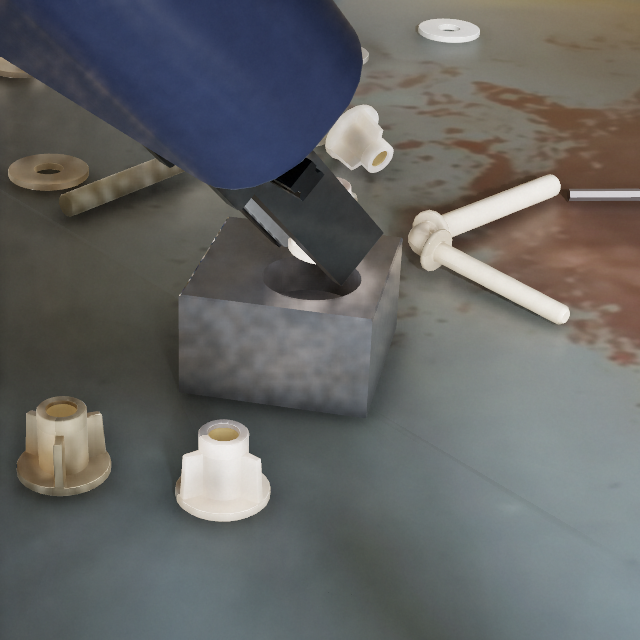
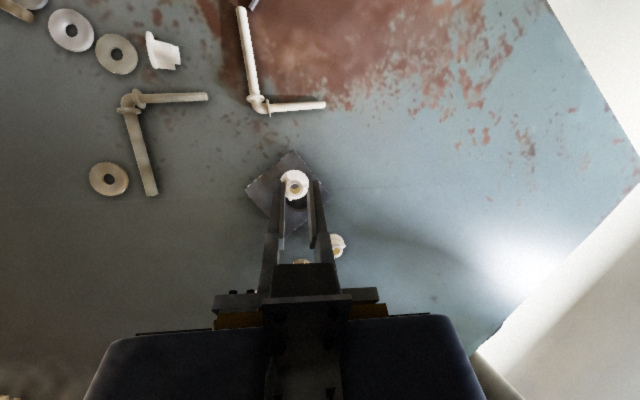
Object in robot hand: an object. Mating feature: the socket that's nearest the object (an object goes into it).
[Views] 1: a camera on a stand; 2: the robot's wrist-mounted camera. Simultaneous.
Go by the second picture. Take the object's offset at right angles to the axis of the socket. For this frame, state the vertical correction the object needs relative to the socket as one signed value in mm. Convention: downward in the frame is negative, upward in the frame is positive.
-10.2 mm
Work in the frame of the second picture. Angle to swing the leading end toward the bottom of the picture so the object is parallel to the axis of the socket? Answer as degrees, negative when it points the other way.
5
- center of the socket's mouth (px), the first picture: [311, 277]
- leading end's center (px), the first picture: [330, 244]
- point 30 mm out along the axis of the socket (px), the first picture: [315, 177]
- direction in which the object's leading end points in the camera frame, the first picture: [0.03, 0.85, 0.53]
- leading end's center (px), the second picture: [294, 184]
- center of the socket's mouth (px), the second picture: [299, 195]
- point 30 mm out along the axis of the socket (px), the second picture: [301, 201]
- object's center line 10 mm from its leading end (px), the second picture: [294, 186]
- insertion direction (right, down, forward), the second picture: [-0.13, -0.16, 0.98]
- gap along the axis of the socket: 5.4 mm
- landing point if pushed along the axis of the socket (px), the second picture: [294, 183]
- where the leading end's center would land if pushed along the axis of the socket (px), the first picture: [329, 262]
